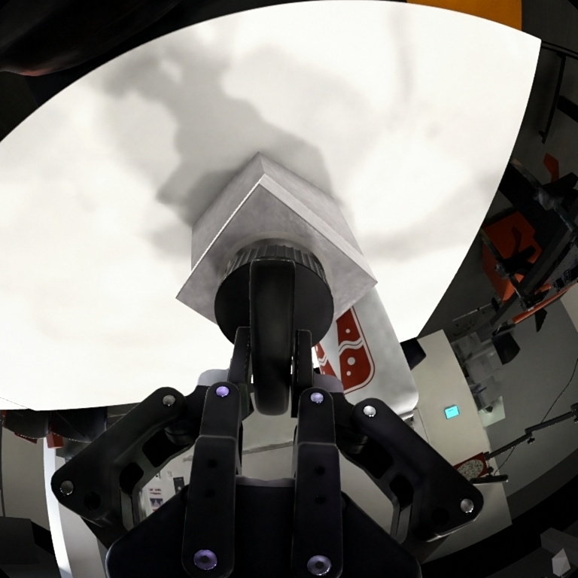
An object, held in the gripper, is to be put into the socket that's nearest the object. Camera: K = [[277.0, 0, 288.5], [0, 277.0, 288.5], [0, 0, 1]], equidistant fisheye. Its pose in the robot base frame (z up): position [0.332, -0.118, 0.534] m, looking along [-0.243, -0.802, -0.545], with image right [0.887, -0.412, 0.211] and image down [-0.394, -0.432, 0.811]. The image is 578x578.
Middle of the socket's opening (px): (274, 286)
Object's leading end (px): (274, 295)
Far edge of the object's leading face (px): (271, 337)
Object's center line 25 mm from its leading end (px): (273, 317)
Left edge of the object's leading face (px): (221, 291)
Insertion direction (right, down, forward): [0.00, -0.53, 0.85]
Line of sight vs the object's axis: 30.2°
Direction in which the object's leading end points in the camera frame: [-0.02, -0.48, 0.88]
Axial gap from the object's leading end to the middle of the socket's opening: 18.9 mm
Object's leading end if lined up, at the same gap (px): (273, 301)
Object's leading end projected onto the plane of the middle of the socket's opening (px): (275, 280)
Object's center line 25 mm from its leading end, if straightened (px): (272, 319)
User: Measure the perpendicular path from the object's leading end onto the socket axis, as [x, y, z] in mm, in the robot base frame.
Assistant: [-3.0, -3.6, 1.8]
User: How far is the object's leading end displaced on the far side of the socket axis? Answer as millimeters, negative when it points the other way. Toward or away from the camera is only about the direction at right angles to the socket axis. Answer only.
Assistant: -5.0
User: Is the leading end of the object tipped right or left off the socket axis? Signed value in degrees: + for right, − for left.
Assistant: -0.9
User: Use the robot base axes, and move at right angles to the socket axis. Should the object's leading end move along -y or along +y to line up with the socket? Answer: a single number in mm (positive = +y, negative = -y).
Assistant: -3.6
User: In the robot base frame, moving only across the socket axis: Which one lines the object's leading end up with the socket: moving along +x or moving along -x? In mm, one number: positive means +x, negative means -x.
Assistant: -3.0
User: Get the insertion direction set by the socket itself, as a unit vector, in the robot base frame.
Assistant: [0.00, -0.45, -0.89]
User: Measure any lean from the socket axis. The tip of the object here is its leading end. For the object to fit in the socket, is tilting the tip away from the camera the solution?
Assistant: No
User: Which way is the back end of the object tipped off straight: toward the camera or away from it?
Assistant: The back end is tipped toward the camera.
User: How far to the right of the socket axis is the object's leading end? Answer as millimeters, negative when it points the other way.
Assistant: 0.3
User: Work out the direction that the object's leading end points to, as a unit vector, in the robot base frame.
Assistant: [-0.04, -0.48, -0.87]
